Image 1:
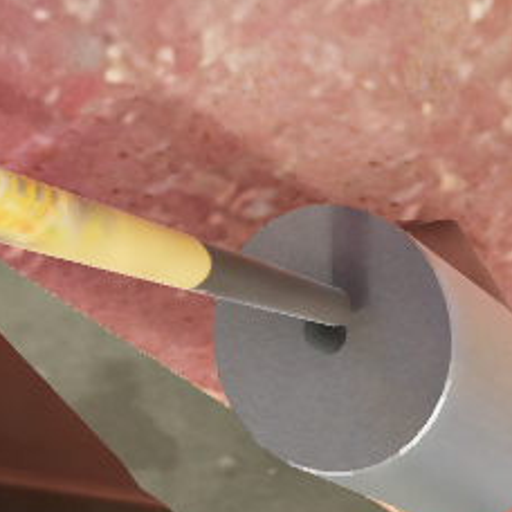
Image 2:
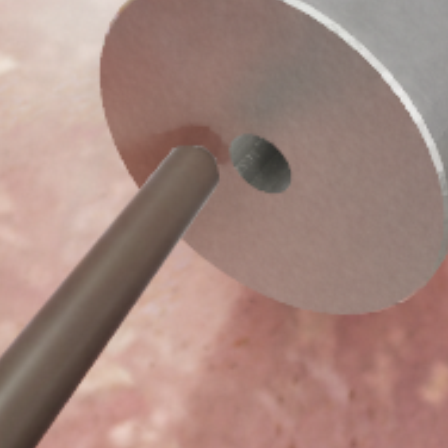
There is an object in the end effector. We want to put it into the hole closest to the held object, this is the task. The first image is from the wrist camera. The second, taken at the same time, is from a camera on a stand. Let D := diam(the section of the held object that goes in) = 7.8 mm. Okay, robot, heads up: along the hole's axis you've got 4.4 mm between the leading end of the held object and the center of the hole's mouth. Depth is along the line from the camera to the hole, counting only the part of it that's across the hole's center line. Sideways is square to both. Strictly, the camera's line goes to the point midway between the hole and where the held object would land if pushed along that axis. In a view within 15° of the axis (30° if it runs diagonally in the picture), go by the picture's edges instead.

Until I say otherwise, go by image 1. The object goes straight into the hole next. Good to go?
No. Swing the object's rear end 7° toward the top of the picture, pivoting on its leading end. Shift the object 5 mm toward the bottom of the picture and 3 mm to the far side. Then push it straight in.
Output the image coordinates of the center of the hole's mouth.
[325, 330]
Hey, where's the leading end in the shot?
[339, 308]
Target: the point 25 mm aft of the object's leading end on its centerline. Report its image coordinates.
[271, 287]
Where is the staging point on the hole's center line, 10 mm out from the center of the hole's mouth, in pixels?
[302, 317]
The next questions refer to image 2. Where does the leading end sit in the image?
[201, 159]
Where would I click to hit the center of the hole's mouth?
[260, 164]
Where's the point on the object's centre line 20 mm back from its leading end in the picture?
[115, 271]
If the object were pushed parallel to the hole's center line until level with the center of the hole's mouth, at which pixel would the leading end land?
[221, 138]
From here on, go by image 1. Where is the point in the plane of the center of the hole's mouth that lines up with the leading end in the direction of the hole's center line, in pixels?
[348, 314]
